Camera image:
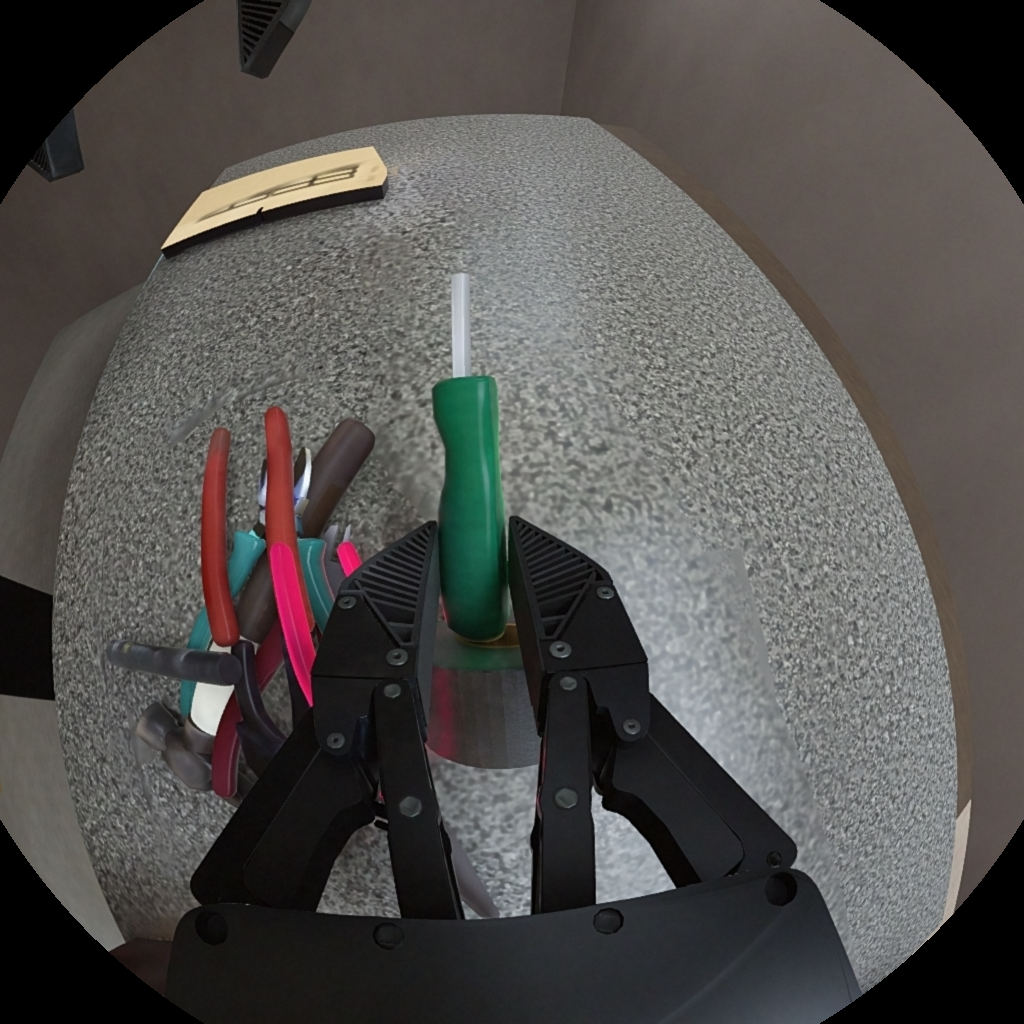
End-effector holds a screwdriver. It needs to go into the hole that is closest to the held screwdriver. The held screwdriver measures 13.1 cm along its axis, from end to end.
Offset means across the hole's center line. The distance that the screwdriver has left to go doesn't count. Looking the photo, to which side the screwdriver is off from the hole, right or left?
Left

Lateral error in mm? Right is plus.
-7 mm

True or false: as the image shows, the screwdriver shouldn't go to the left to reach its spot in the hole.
True

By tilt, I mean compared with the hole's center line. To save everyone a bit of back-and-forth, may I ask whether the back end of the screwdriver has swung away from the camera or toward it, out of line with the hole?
Toward

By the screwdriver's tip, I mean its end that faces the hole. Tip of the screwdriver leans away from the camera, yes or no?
Yes

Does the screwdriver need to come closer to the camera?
No.

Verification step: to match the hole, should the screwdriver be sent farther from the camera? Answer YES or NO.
YES
